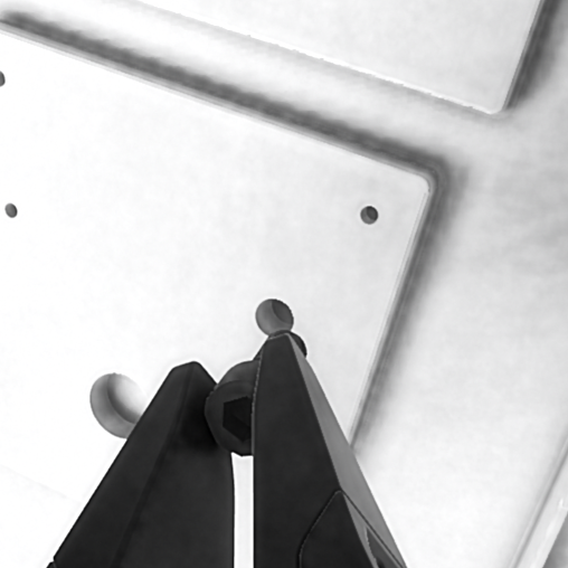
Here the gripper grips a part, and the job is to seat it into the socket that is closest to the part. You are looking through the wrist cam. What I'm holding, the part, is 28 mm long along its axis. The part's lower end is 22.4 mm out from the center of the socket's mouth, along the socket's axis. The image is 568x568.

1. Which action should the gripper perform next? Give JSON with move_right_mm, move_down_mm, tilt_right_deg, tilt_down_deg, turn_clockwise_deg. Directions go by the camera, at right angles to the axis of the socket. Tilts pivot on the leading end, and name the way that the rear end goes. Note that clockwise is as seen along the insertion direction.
{"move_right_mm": -11.7, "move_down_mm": 2.8, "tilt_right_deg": -10, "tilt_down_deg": 0, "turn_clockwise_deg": 0}
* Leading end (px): (285, 349)
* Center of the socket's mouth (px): (274, 318)
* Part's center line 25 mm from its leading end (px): (250, 409)
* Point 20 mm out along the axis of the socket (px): (233, 351)
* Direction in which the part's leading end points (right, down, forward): [0.15, -0.26, 0.95]
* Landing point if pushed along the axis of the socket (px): (325, 312)
